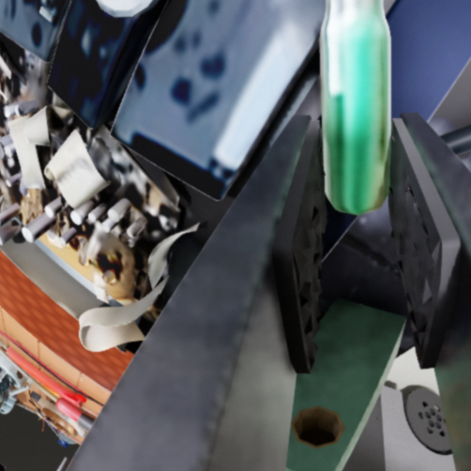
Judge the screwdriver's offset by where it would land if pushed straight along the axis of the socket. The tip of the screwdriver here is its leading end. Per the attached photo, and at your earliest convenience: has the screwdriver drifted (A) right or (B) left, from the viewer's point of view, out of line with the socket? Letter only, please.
A

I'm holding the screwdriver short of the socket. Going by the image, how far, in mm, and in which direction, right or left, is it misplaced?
5.9 mm, right

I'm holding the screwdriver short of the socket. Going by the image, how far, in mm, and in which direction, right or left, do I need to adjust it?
5.9 mm, left

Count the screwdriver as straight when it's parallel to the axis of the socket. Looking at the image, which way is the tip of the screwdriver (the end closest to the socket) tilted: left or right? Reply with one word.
right

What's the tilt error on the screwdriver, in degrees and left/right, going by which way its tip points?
5° right

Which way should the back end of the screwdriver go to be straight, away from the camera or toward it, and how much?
Away from the camera, 5 degrees.

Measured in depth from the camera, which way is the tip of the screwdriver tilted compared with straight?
Away from the camera

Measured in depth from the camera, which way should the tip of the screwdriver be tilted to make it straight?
Toward the camera
